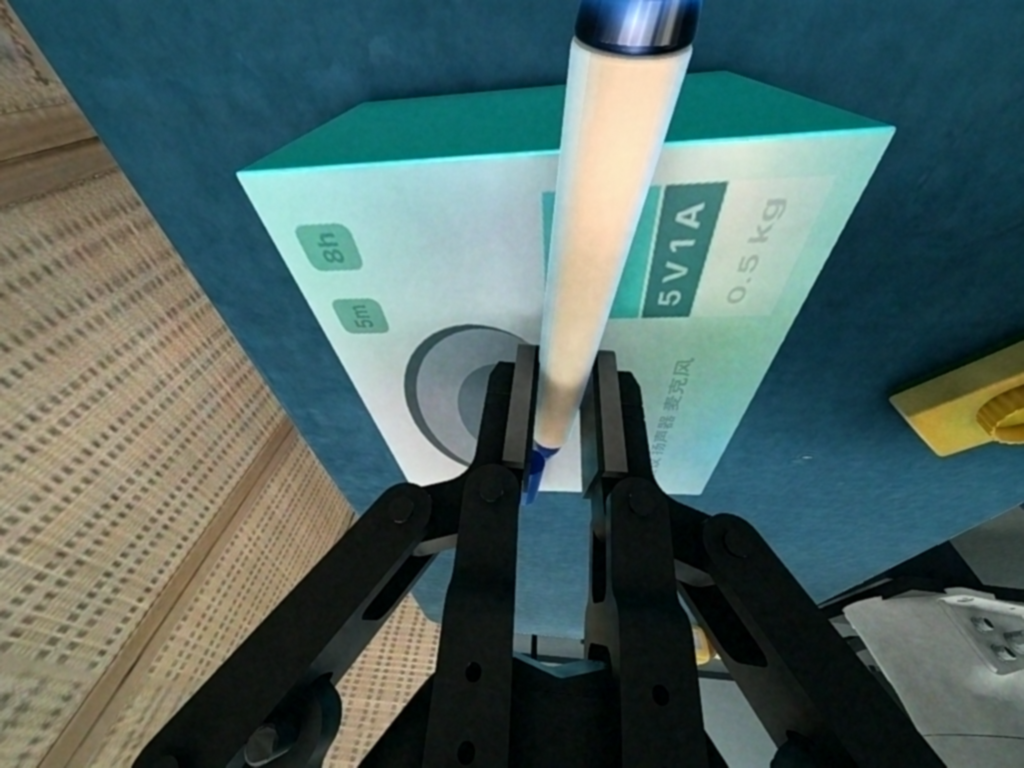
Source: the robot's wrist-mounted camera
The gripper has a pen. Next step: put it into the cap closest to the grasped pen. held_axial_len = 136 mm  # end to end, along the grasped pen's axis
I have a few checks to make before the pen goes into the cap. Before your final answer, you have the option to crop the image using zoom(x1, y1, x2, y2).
zoom(500, 410, 620, 530)
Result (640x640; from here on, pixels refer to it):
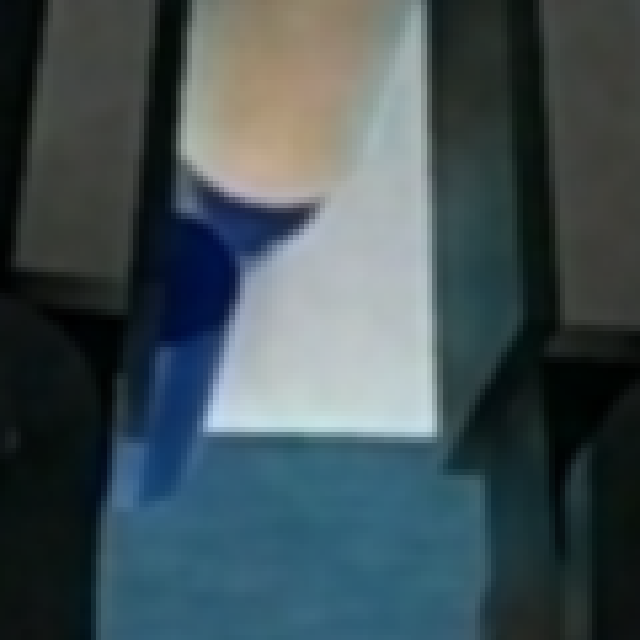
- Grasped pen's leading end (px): x=247, y=233

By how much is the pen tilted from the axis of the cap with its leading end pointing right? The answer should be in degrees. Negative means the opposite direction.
1
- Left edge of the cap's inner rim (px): x=84, y=257

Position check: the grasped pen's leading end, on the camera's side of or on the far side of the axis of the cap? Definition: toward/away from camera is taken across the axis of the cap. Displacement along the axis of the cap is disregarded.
Camera's side

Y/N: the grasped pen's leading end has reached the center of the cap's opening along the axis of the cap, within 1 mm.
No
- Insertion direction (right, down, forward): [-0.06, 0.71, 0.70]
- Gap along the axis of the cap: 13.0 mm
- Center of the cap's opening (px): x=159, y=273
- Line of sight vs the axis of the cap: 34 deg
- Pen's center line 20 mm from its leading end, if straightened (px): x=281, y=75

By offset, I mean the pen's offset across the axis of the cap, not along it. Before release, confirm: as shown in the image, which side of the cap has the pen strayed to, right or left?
Right

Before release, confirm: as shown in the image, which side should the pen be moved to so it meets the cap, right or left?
Left
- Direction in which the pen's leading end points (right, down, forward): [0.00, 0.55, 0.83]
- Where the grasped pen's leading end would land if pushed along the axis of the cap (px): x=227, y=321

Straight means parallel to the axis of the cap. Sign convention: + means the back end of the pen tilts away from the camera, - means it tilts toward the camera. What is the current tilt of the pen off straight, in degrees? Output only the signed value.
-12

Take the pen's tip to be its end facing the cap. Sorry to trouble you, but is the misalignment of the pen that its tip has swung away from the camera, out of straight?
Yes
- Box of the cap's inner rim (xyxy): [83, 210, 235, 341]
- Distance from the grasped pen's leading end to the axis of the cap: 7.2 mm
